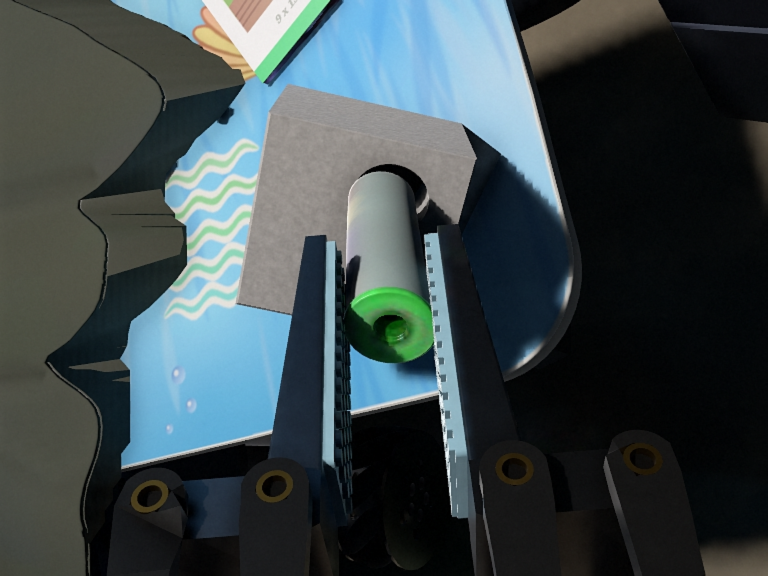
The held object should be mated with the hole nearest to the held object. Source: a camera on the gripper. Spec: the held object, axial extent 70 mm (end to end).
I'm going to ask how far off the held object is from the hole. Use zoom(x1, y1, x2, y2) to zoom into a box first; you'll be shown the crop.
zoom(290, 80, 570, 360)
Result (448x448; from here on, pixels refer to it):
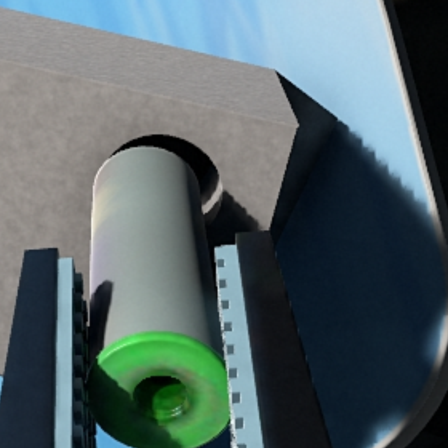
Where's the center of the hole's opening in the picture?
[160, 191]
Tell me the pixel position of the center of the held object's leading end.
[146, 188]
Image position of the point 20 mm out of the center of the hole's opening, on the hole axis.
[161, 224]
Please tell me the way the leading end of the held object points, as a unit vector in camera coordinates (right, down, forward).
[-0.02, -0.51, 0.86]
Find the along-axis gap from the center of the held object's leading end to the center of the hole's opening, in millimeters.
3.7
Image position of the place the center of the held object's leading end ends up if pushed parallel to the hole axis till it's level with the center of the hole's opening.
[146, 182]
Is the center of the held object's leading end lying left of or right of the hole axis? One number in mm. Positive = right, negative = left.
-2.6
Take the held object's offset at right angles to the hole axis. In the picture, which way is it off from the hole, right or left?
left
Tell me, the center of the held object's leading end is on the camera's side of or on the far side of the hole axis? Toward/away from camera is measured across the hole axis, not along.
camera's side
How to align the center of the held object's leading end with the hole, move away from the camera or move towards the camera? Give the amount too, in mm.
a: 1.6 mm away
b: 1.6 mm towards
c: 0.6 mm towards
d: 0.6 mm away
a
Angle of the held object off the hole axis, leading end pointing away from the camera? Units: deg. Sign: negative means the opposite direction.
-8
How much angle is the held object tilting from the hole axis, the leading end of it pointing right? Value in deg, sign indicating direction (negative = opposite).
-1
